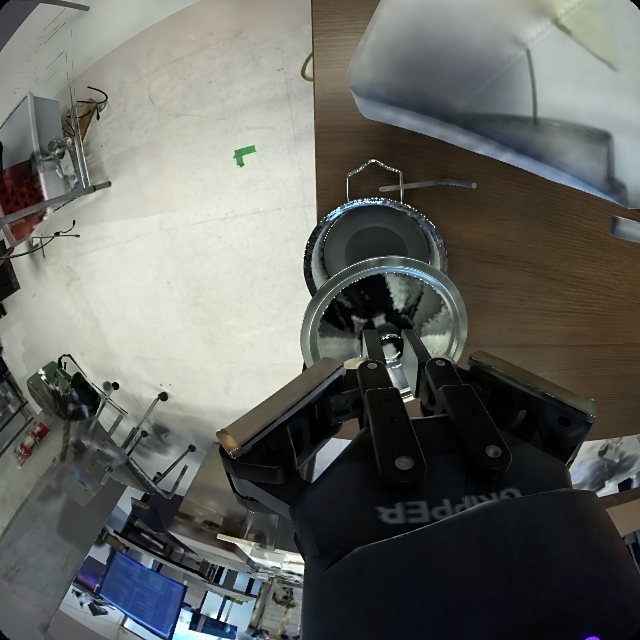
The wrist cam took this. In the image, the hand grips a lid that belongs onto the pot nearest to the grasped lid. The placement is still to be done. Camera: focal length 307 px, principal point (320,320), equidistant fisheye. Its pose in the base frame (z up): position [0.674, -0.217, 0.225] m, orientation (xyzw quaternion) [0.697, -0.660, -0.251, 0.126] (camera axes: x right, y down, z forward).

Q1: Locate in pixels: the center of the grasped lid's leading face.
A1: (386,338)

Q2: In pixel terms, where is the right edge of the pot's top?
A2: (448,273)

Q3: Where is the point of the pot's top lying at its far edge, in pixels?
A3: (374,334)

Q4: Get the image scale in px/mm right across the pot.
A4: 1.5

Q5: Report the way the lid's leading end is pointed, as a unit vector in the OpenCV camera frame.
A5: [0.02, -0.44, 0.90]

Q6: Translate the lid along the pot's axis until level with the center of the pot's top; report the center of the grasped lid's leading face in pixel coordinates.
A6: (386,302)

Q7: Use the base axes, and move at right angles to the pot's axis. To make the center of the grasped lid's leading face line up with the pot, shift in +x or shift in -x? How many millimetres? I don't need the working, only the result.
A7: 22.7 mm +x

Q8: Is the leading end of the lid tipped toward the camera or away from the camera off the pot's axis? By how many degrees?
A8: 5 degrees away

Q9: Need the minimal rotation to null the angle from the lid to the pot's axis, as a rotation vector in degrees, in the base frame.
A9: [-9, -5, 0]

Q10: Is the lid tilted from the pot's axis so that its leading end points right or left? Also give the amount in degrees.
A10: 10 degrees left

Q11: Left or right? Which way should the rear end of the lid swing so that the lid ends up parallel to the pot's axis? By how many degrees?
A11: 10 degrees left

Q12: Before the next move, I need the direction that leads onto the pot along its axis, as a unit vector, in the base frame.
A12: [0.00, 0.00, -1.00]

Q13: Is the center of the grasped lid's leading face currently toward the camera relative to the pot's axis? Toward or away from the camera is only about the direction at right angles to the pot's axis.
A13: no

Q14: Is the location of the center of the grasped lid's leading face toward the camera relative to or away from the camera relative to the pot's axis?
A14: away

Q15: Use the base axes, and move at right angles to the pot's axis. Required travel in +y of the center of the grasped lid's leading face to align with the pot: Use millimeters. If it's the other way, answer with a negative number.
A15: 9.6

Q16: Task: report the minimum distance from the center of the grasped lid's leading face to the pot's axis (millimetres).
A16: 24.6

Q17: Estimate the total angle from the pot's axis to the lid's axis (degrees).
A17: 11
